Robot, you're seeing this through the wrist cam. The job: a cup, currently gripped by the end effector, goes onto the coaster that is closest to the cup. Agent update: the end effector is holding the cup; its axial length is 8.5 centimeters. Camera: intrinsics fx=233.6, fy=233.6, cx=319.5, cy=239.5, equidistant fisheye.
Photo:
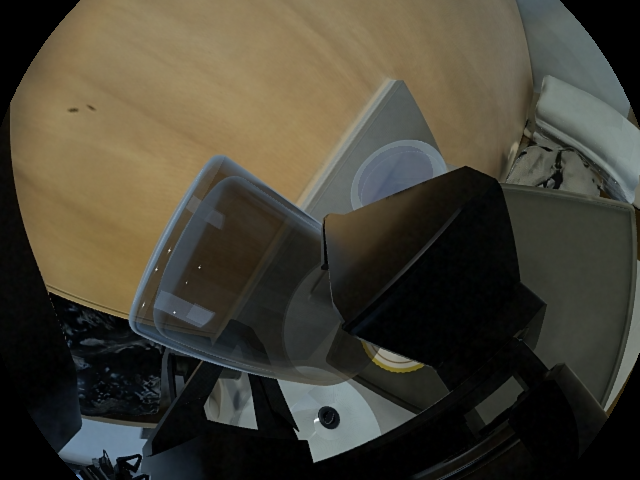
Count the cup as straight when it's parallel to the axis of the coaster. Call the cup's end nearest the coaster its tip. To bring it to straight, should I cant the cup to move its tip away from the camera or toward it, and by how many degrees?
Tip away from the camera, 4.5°
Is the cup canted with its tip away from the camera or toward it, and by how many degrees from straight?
Tip toward the camera, 4.5°
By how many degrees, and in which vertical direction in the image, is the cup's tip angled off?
9.0° down
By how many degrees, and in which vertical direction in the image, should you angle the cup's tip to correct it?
9.0° up
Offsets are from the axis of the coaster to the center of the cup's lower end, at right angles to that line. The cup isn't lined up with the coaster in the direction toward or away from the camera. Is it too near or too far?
Too far
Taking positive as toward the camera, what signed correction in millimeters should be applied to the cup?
+4 mm
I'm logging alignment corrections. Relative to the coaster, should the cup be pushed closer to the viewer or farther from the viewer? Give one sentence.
It should be pushed closer to the viewer.
